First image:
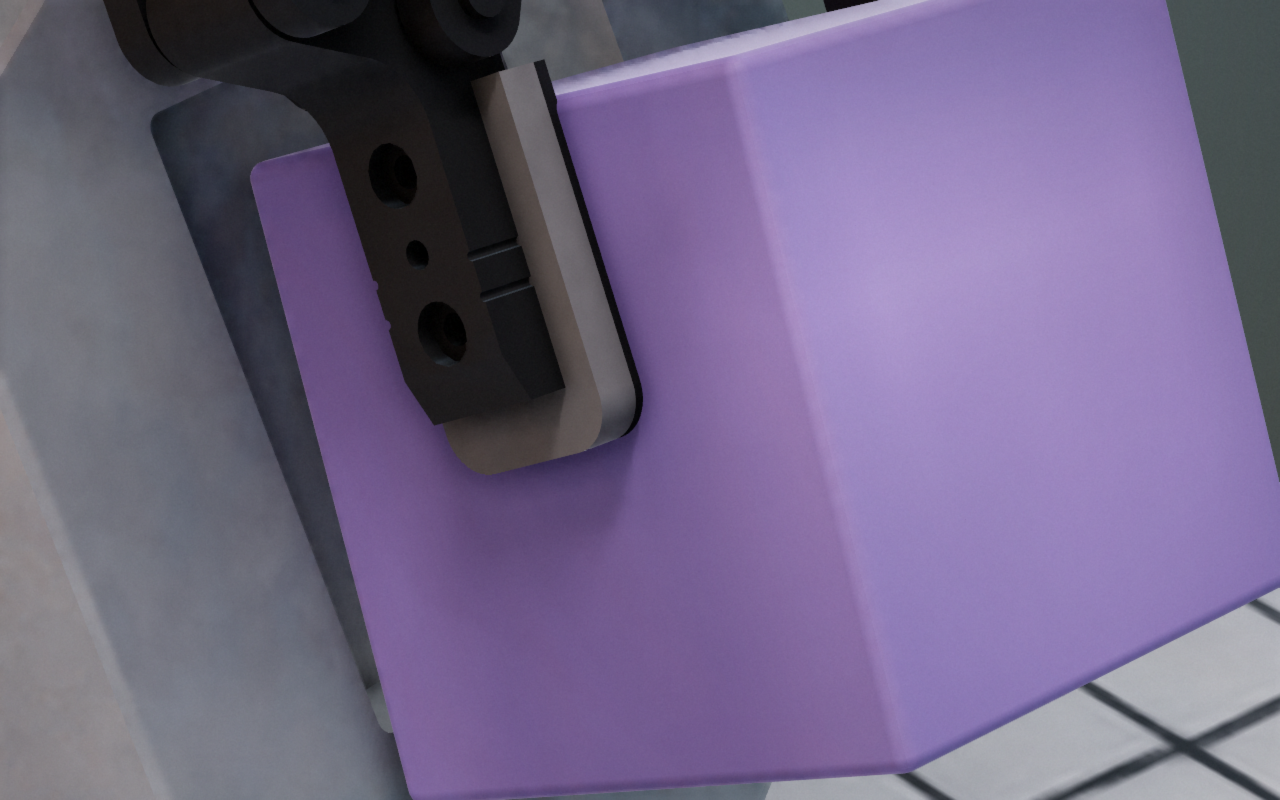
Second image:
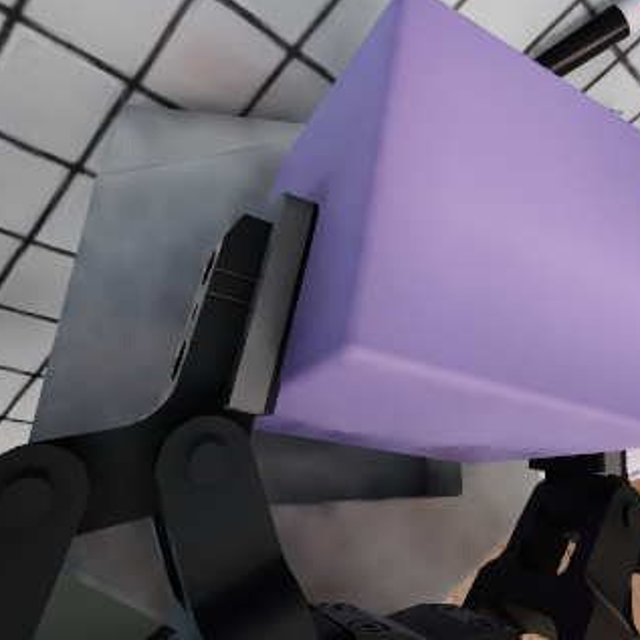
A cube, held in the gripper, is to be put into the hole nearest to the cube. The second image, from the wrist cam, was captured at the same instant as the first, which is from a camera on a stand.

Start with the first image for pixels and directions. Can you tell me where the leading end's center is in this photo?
[546, 410]
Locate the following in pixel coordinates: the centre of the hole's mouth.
[482, 313]
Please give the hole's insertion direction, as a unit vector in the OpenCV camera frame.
[-0.72, 0.12, 0.69]
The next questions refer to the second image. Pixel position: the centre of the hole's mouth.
[350, 359]
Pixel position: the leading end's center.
[374, 313]
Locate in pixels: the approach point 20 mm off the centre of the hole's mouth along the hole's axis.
[385, 344]
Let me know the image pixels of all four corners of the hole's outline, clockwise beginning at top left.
[231, 213], [452, 263], [462, 496], [190, 512]
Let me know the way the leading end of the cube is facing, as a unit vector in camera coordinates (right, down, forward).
[-0.56, 0.36, 0.75]
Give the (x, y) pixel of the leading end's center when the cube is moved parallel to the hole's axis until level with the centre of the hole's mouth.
[362, 320]
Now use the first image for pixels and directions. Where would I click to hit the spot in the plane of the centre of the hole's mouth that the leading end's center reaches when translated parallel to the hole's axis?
[499, 418]
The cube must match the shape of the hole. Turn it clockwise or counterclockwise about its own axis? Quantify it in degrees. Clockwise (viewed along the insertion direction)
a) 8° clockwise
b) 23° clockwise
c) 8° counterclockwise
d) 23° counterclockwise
c
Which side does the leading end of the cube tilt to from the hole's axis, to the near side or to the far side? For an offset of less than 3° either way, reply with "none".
none
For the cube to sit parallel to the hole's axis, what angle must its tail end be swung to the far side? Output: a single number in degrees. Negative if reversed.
0
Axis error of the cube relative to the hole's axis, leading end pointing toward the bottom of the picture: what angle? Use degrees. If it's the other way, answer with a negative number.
-1
